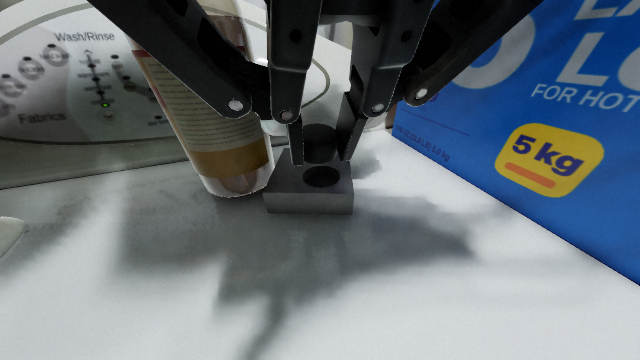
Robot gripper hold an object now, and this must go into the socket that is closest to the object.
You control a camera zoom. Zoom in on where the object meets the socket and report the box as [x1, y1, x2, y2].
[270, 120, 380, 230]
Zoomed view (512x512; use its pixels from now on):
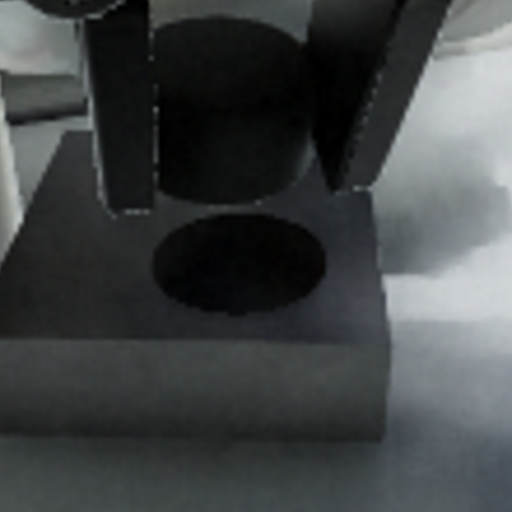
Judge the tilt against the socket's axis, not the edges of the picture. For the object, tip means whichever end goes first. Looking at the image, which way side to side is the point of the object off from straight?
Left
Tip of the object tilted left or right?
Left
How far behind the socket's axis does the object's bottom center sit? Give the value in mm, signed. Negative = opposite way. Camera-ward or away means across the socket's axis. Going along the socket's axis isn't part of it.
-1.1
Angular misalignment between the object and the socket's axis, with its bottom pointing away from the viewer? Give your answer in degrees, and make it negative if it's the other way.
9
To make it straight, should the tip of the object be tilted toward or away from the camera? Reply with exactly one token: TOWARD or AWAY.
TOWARD
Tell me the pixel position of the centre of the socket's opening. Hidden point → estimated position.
(239,259)
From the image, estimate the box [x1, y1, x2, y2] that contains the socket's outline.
[151, 212, 327, 314]
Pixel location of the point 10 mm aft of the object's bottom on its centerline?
(219,90)
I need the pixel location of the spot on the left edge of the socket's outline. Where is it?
(151,262)
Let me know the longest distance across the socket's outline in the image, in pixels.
176
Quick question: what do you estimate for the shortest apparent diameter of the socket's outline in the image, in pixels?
101
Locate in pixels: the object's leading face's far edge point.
(217,94)
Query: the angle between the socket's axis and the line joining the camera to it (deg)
55
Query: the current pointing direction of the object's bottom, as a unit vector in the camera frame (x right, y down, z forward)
[-0.03, 0.71, 0.71]
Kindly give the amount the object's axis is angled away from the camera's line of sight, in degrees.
54
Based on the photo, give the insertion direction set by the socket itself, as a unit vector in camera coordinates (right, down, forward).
[0.03, 0.80, 0.59]
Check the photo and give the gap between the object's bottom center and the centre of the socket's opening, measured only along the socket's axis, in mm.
22.1
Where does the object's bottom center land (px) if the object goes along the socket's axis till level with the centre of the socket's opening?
(223,263)
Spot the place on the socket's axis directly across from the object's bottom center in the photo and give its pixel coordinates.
(235,142)
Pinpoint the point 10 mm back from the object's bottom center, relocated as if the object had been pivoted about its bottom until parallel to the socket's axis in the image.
(215,85)
